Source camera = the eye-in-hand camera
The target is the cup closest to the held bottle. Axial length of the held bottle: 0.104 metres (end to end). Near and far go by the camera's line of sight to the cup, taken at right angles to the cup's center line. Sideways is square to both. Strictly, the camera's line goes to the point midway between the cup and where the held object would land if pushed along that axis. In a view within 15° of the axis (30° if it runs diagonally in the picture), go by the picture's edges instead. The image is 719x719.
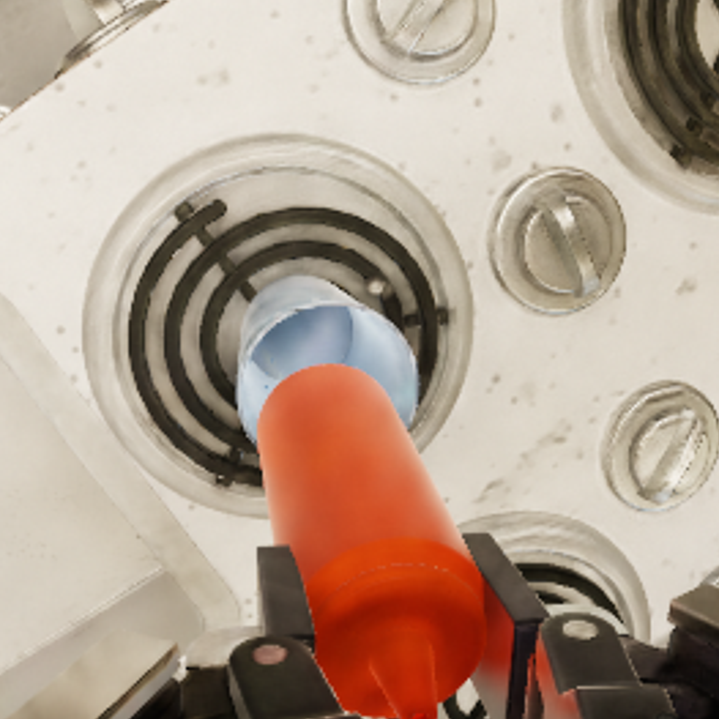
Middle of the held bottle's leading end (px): (325, 427)
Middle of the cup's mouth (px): (329, 392)
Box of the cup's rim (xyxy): [241, 305, 415, 474]
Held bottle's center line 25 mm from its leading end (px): (341, 474)
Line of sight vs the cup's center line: 19 degrees
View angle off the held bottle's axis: 25 degrees
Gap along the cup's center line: 21.5 mm
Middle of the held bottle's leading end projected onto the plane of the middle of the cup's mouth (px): (312, 401)
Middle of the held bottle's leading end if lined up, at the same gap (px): (343, 417)
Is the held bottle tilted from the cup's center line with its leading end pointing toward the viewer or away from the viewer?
Toward
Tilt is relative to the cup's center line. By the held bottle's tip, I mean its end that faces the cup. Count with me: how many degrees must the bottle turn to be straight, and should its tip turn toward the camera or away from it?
4 degrees, away from the camera.
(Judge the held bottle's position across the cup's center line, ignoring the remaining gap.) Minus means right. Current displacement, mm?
4.9 mm
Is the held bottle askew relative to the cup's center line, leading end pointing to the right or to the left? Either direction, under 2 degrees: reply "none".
Right
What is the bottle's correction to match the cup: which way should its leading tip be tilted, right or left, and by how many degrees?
Left, 4 degrees
